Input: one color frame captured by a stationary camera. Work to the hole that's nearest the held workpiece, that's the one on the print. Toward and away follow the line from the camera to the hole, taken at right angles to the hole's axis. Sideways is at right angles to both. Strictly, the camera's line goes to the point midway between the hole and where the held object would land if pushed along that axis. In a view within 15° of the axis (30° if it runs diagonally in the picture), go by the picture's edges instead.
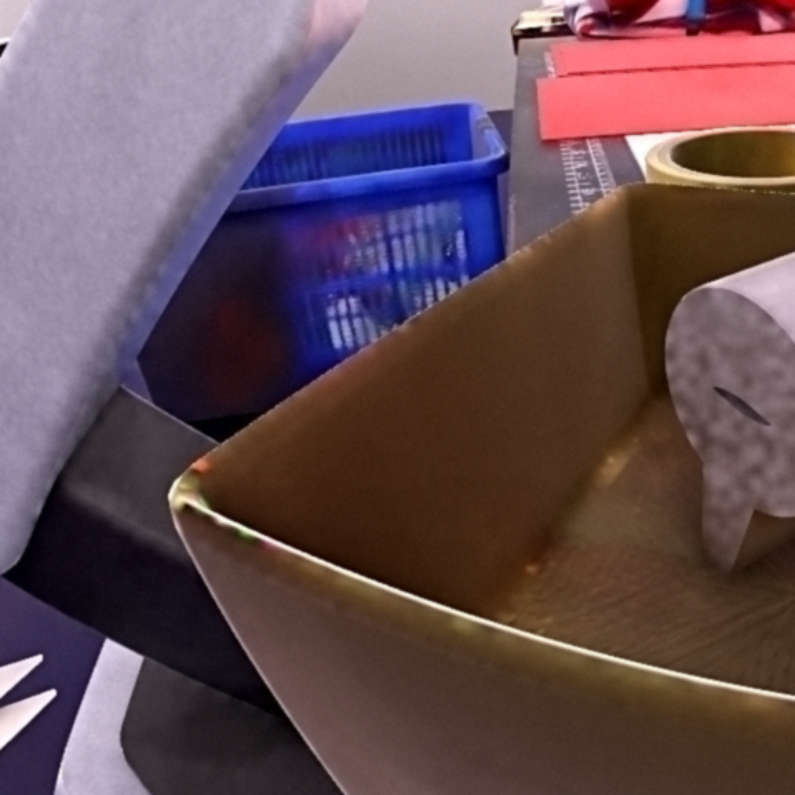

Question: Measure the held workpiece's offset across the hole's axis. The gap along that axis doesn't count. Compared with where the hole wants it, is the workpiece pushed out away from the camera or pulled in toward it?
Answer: Pushed out
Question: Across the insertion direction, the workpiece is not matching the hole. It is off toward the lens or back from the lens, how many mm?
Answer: Back from the lens, 3 mm.
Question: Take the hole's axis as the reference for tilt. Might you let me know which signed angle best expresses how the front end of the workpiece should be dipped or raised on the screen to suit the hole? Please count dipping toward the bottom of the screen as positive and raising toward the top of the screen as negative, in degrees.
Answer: +10°
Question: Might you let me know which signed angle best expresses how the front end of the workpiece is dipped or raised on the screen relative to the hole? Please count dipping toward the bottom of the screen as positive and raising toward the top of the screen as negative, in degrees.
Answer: -10°
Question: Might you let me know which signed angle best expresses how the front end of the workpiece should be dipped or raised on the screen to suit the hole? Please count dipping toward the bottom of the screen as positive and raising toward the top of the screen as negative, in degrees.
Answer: +10°
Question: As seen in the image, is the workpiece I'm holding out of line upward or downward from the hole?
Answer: upward
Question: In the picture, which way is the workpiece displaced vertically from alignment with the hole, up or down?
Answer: Up
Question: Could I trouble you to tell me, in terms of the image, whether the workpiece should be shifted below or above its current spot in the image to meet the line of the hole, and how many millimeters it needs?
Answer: Below, 2 mm
